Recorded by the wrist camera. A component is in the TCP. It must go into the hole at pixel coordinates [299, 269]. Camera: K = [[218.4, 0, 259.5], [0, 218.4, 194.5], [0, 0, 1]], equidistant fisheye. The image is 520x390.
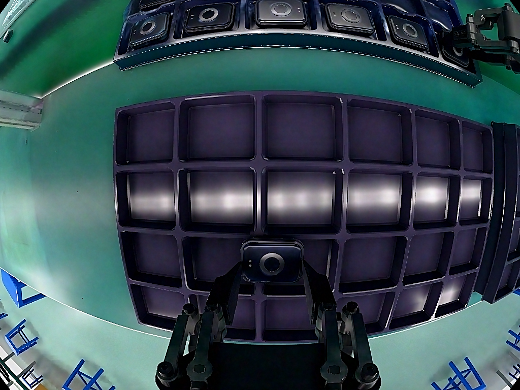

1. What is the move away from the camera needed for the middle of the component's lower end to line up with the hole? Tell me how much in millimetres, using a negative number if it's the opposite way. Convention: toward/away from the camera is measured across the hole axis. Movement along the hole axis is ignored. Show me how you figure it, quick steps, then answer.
Leading end at [272, 259], hole at [299, 269]
Gap along the axis ≈ 2.9 mm
Pushed straight in, it lands at [272, 257]
Its miss has a component of 15.3 px nearer to the camera
Scale that way ≈ 1.04 px/mm
Offset = 15.3 / 1.04 = 14.7 mm
Answer: 14.7

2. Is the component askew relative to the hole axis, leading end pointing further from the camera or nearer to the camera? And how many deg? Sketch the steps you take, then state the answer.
If it were straight, the component would be seen about 23° from end-on
It's seen about 23° from end-on
Its rear end leans 23 - 23 = 0°
Answer: 0°

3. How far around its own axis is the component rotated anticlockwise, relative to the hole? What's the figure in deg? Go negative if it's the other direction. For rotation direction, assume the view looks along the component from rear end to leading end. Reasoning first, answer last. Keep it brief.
Across its leading end, its midline runs from [242, 258] to [302, 259]
Matched to the hole, that would run from [242, 258] to [302, 259]
So it's rolled about 0°
Answer: 0

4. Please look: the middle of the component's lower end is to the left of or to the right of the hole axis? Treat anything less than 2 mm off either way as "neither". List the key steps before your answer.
Leading end at [272, 259], hole at [299, 269]
Gap along the axis ≈ 2.9 mm
Pushed straight in, it lands at [272, 257]
Its miss has a component of 26.0 px to the left
Scale that way ≈ 1.16 px/mm
Offset = 26.0 / 1.16 = 22.4 mm
Answer: Left

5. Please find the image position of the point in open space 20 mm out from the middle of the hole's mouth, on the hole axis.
[302, 280]

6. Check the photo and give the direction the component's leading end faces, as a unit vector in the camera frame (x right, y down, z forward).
[0.07, -0.11, 0.99]
